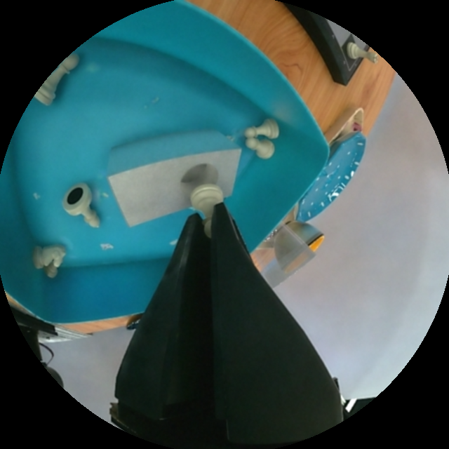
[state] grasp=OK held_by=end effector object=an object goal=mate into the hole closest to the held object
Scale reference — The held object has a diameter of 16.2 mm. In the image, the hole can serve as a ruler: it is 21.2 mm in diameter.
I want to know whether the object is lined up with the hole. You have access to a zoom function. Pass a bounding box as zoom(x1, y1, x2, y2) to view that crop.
zoom(150, 130, 250, 230)
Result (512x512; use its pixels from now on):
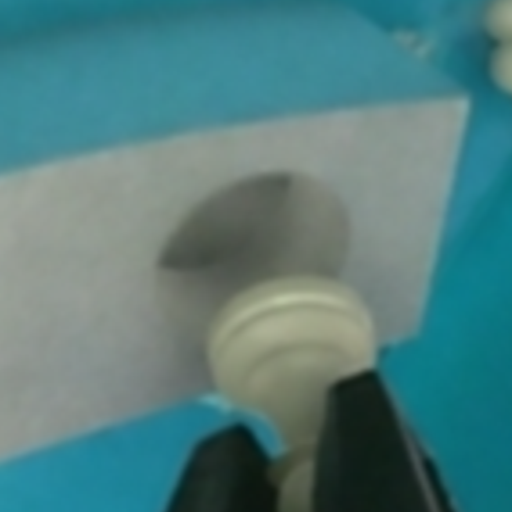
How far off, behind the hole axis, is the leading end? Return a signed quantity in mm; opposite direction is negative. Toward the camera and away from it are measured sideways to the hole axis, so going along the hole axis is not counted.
5.1
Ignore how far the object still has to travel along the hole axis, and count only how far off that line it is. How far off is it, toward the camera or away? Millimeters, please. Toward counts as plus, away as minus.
-5.1 mm
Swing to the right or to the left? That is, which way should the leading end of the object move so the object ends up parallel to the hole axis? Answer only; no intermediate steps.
Left
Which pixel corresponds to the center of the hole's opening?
(256, 264)
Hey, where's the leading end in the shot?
(288, 333)
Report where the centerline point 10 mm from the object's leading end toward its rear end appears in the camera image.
(305, 411)
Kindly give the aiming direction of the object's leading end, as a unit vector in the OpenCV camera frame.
[-0.22, -0.84, 0.50]
